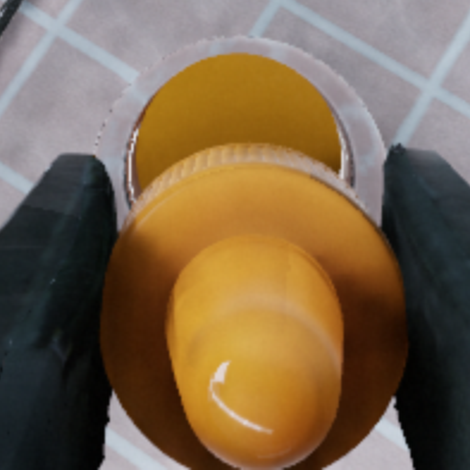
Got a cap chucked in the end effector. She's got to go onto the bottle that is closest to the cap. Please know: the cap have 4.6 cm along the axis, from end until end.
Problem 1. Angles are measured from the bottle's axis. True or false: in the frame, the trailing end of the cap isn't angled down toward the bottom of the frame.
False
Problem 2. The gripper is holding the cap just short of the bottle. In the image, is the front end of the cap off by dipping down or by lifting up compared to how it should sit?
up
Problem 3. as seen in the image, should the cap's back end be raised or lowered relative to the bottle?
it should be raised.
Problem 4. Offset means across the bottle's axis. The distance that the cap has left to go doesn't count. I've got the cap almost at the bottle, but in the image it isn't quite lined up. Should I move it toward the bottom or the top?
top
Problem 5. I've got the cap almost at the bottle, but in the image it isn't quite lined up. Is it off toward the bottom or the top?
bottom
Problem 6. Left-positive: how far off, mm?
-1.2 mm
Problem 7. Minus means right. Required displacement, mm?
1.2 mm
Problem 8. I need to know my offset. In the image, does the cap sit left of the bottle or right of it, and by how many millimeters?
Right of it, 1.2 mm
